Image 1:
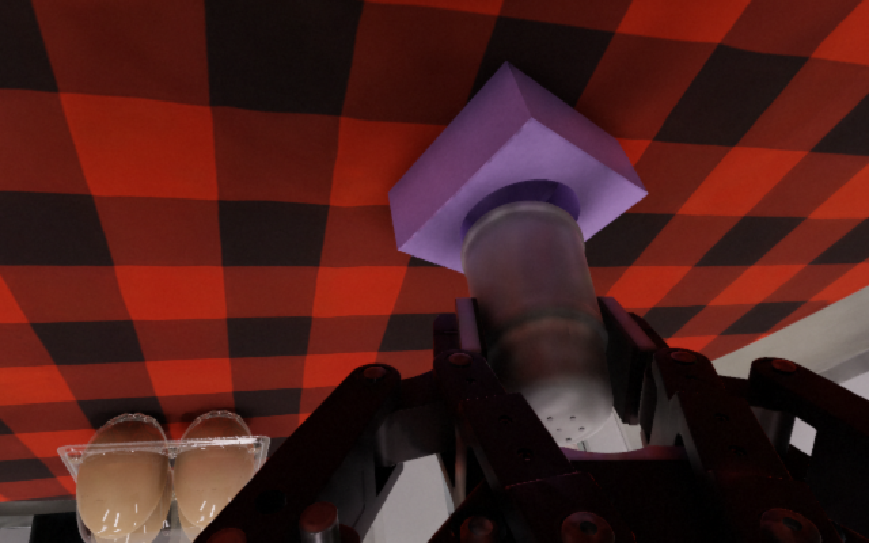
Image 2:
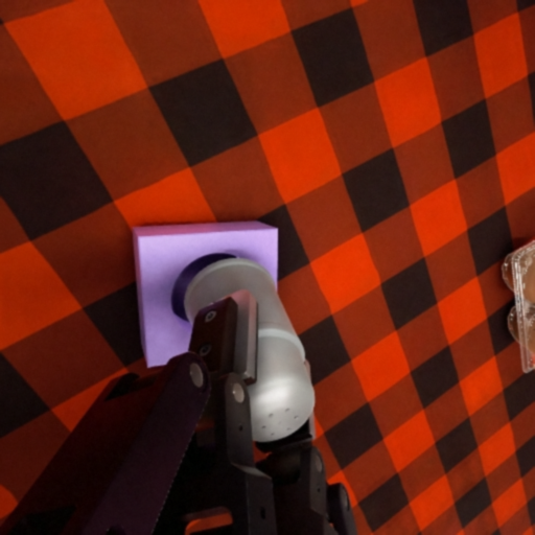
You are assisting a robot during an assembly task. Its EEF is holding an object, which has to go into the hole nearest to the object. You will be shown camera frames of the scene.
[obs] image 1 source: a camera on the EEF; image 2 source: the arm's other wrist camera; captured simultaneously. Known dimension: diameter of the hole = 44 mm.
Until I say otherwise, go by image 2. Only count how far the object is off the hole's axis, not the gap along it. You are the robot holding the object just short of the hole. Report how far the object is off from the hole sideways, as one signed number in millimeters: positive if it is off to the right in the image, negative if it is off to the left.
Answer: +4 mm

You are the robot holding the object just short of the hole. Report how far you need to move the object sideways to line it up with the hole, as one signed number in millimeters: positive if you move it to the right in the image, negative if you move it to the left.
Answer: -4 mm

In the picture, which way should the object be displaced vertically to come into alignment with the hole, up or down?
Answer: Down

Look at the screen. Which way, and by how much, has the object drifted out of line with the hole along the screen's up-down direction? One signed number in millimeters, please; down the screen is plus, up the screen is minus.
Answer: -2 mm

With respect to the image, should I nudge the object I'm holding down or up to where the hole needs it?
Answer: down

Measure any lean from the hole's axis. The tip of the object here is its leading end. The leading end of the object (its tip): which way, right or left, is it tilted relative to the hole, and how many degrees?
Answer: Right, 5°

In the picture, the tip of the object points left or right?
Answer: right

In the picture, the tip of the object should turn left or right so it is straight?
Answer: left

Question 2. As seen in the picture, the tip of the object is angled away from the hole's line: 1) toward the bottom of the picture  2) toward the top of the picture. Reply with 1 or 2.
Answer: 2
